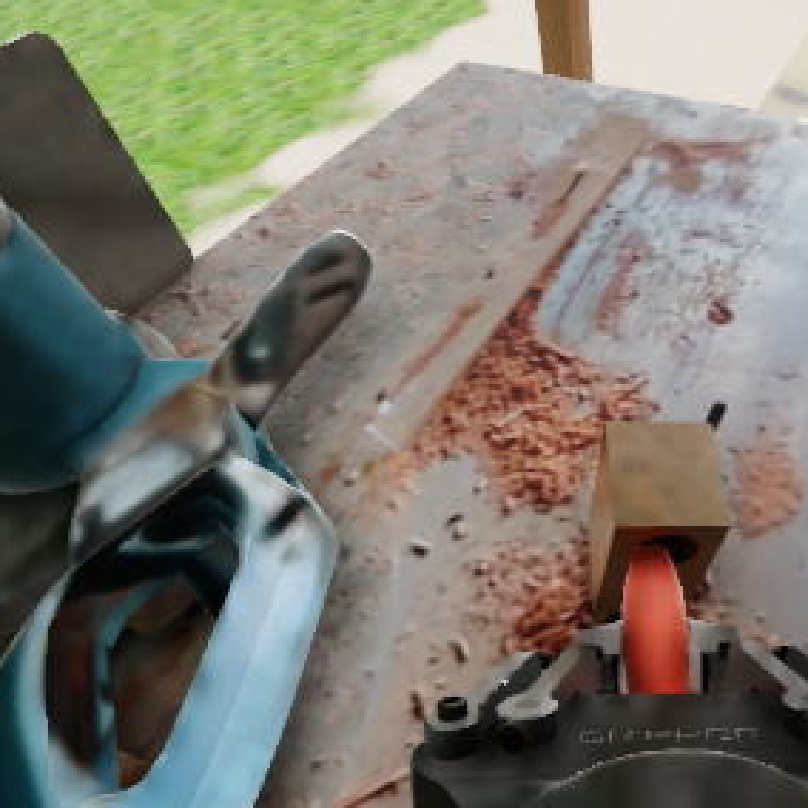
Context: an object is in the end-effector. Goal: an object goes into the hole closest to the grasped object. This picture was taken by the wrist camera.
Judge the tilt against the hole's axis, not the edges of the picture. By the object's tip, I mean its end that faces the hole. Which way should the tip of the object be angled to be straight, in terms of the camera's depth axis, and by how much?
Toward the camera, 5°
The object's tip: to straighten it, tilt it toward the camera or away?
Toward, by 5°.
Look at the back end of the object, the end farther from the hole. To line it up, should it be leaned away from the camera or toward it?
Away
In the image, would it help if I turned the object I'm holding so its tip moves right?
No
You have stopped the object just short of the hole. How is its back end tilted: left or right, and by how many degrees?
Left, 3°
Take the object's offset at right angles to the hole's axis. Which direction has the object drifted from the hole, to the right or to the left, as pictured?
It has drifted to the left.
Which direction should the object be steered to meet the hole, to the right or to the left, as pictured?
It should be steered to the right.
